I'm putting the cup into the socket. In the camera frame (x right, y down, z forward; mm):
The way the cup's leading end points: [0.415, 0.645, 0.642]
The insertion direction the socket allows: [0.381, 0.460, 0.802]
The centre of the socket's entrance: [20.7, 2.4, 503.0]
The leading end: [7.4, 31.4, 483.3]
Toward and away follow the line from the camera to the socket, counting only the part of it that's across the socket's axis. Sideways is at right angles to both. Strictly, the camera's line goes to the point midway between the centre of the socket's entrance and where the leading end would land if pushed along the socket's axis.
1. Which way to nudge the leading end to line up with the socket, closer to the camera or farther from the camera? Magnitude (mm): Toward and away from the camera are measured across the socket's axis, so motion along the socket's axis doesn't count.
Farther, 22.9 mm

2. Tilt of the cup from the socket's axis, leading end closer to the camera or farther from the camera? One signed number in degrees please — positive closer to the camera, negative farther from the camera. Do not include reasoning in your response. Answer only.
13

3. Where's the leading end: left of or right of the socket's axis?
Left
